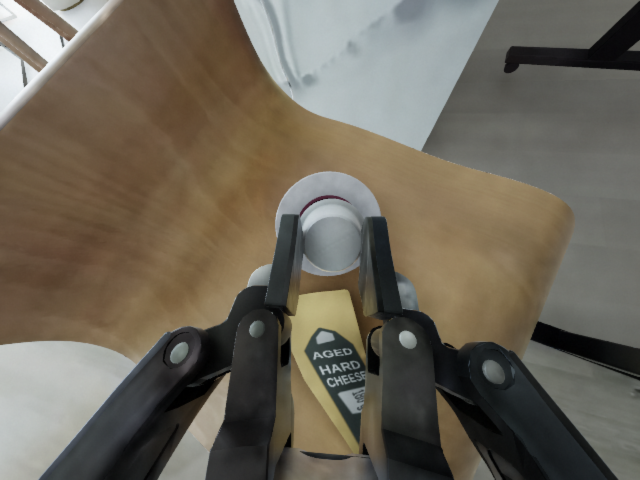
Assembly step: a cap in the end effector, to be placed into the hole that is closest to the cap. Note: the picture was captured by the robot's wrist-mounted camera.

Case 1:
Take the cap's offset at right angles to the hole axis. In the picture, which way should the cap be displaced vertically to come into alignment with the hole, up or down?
Down

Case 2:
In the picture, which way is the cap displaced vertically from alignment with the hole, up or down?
Up

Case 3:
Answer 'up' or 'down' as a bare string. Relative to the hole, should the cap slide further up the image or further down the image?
down

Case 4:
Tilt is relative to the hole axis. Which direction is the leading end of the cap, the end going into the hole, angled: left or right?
right
